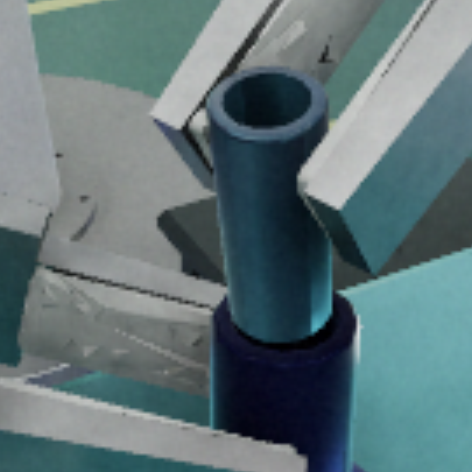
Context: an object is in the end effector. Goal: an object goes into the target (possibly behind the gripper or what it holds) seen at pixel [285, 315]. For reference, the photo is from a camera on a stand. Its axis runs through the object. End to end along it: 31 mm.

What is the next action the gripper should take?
Swing the object's back end 3 degrees right and 10 degrees farther from the camera, pivoting on its bottom. Shift the object 3.8 mm farther from the camera. Then guide it straight in.
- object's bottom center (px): [281, 306]
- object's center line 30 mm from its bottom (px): [267, 108]
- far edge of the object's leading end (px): [281, 269]
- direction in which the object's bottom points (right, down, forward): [0.06, 0.65, 0.76]
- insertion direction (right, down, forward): [-0.01, 0.77, 0.64]
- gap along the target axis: 4.5 mm
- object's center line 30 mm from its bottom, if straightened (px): [285, 80]
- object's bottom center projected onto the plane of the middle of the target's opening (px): [280, 334]
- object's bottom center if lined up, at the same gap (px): [285, 287]
